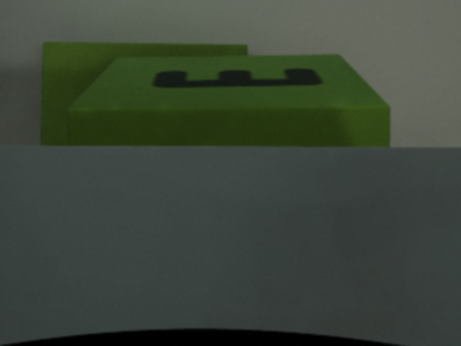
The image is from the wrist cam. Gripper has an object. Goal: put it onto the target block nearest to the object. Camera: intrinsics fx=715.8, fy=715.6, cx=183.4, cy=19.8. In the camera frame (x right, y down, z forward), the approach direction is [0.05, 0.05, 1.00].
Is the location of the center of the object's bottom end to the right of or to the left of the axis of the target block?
Right
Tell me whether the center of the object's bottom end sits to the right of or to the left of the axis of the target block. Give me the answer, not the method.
Right
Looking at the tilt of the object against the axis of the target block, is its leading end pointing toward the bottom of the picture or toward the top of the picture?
Up
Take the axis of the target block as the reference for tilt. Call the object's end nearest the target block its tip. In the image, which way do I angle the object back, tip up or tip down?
Tip down
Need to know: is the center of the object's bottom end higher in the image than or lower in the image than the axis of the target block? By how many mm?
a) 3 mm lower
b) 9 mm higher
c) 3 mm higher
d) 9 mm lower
a
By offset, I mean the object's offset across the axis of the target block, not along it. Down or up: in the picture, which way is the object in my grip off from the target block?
down
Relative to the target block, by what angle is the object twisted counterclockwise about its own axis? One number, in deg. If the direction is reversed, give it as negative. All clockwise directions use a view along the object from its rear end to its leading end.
+2
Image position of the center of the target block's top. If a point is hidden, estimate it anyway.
x=142, y=146
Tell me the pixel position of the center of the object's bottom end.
x=229, y=164
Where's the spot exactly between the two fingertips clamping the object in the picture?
x=230, y=256
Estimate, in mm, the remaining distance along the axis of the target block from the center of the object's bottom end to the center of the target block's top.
Hard to tell when looking along the axis: probably 6 to 25 mm. A look from the side would help.
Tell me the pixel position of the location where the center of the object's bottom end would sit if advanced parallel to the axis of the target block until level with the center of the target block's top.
x=228, y=158
